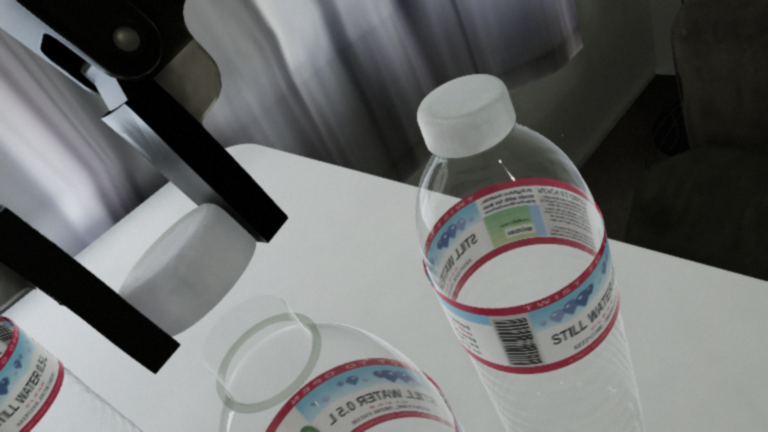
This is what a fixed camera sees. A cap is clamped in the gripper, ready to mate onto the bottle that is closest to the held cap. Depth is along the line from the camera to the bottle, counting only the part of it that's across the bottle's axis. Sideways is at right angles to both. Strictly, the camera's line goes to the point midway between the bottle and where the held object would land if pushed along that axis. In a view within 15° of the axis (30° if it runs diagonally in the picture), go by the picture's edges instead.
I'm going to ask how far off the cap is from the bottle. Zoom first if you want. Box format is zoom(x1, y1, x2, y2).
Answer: zoom(100, 192, 340, 432)
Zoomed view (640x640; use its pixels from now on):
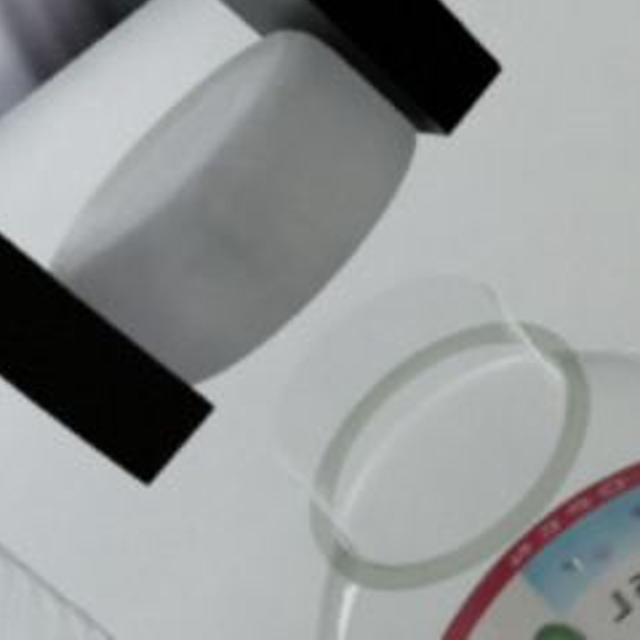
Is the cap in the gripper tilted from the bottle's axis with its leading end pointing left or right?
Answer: Right
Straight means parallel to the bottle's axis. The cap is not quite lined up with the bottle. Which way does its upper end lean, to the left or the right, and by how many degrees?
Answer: To the left, 8°
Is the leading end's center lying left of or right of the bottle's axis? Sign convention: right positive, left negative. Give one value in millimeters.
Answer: 0.6
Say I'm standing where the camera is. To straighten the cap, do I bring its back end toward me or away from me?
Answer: Toward
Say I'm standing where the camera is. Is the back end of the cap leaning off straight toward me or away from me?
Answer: Away
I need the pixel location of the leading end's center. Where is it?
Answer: (287, 245)
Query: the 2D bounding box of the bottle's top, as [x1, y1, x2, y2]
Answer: [272, 273, 505, 488]
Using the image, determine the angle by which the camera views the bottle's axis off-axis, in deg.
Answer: 53°
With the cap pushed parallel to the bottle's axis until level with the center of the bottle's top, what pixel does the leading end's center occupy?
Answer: (394, 371)
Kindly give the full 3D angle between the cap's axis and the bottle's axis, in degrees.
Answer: 17°
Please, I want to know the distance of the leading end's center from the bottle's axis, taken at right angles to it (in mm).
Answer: 0.6 mm
